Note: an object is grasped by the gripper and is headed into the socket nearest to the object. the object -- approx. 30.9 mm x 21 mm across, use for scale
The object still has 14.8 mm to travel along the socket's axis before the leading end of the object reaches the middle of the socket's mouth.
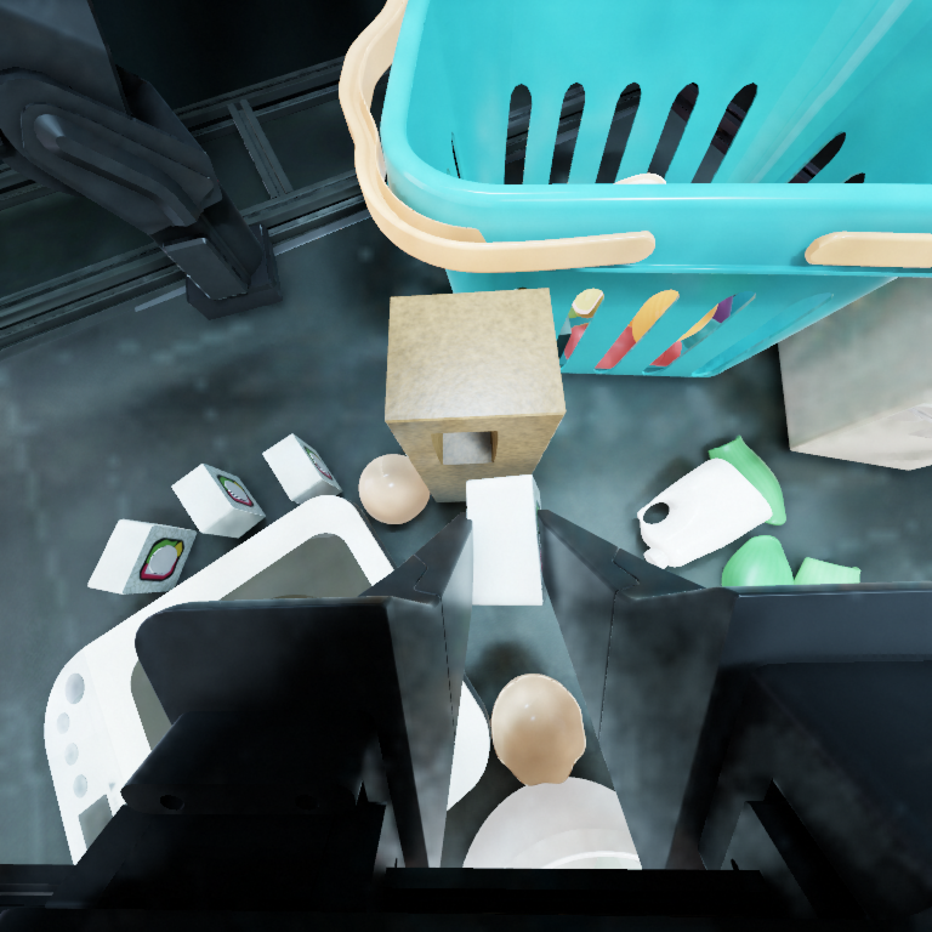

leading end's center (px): (506, 485)
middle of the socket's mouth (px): (466, 450)
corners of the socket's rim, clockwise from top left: (429, 433), (499, 430), (494, 462), (440, 465)
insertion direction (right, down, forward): [-0.03, -0.95, 0.31]
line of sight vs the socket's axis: 69°
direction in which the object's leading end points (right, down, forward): [-0.03, -0.97, 0.26]
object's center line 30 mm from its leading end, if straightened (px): (513, 578)
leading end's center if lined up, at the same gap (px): (467, 489)
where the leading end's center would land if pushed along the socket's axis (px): (503, 445)

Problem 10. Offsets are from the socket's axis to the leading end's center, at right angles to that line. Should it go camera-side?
No.

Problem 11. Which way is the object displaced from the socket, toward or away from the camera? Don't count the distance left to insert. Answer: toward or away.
toward

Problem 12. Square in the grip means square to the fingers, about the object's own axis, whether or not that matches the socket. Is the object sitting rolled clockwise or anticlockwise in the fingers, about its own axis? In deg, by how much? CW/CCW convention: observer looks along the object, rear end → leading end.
anticlockwise, 13°

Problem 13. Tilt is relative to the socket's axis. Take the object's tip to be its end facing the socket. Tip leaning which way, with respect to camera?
Toward the camera.

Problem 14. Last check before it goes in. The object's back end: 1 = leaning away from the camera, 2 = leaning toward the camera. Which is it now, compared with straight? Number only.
1

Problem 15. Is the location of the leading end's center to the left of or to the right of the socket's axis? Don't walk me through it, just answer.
right

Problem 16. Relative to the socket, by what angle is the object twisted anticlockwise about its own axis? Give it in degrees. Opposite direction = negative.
14

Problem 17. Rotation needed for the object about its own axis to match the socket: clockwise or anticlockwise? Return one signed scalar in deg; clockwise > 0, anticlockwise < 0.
14
